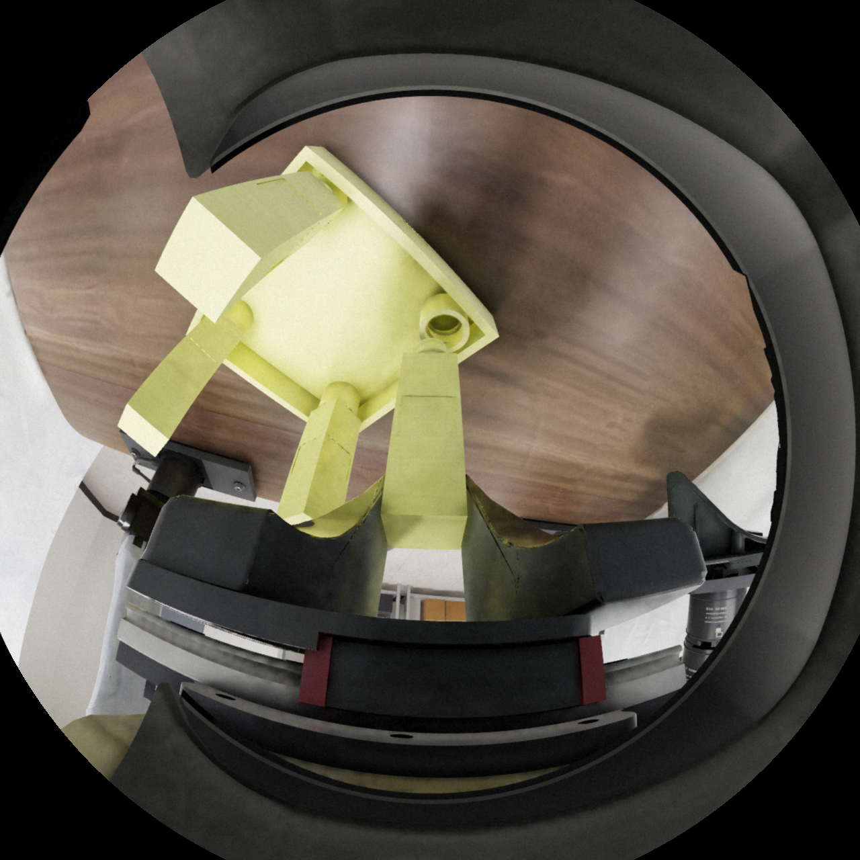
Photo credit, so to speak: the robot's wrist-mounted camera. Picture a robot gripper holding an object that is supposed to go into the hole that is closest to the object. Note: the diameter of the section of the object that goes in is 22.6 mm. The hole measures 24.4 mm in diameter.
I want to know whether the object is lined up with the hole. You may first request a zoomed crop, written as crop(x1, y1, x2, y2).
crop(320, 290, 510, 480)
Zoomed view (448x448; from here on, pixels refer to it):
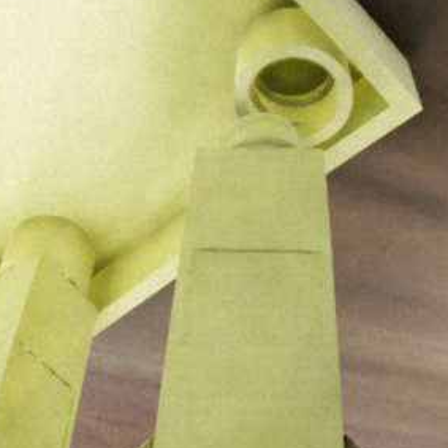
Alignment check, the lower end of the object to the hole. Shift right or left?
right
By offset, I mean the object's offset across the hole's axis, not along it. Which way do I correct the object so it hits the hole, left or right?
right
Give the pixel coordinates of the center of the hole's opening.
(293, 98)
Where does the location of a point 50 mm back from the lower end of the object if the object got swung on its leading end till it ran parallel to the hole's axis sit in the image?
(259, 264)
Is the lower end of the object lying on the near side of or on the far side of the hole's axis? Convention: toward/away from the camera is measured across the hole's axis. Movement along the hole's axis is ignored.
far side
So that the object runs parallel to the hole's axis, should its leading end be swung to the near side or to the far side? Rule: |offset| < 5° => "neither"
neither
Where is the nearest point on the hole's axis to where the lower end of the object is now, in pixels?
(293, 106)
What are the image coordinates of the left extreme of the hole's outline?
(246, 99)
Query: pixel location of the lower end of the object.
(262, 142)
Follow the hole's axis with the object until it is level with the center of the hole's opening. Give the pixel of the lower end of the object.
(262, 134)
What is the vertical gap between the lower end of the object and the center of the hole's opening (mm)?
4.1 mm
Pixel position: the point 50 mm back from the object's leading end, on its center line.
(258, 264)
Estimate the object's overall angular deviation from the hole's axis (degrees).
0°
